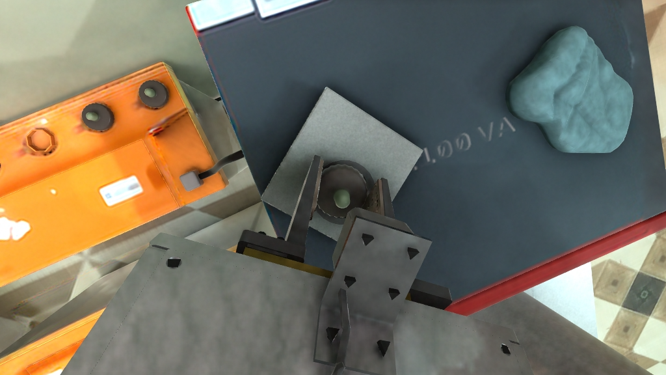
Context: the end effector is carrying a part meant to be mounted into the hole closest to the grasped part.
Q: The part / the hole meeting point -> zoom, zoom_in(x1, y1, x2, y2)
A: zoom_in(290, 120, 420, 250)
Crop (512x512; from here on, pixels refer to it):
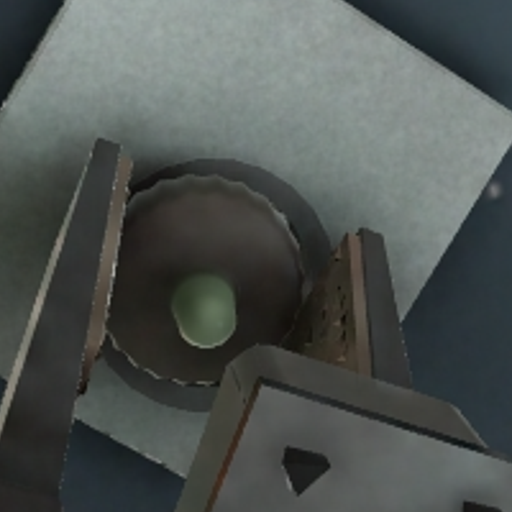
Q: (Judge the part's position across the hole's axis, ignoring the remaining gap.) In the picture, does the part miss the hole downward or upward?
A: It misses upward in the picture.
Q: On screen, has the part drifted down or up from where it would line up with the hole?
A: Up
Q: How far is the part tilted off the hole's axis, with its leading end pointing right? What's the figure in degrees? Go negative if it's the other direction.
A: 5
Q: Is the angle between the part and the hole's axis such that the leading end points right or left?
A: right
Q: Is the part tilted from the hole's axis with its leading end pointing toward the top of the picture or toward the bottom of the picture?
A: up
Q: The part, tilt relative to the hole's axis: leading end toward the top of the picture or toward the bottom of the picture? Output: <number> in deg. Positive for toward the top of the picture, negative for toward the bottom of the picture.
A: 11
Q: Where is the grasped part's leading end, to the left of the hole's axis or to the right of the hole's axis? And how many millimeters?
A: 3.5 mm left
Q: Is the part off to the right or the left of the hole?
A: It's off to the left.
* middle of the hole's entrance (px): x=211, y=287
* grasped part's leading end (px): x=196, y=272
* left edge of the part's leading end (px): x=92, y=271
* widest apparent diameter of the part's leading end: 208 px
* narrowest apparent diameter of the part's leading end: 193 px
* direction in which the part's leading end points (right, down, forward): [-0.05, -0.34, 0.94]
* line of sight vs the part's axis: 20°
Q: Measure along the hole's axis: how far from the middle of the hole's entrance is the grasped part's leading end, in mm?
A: Hard to tell when looking along the axis: about 0 to 9 mm. A side view would help.
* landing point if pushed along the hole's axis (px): x=192, y=268
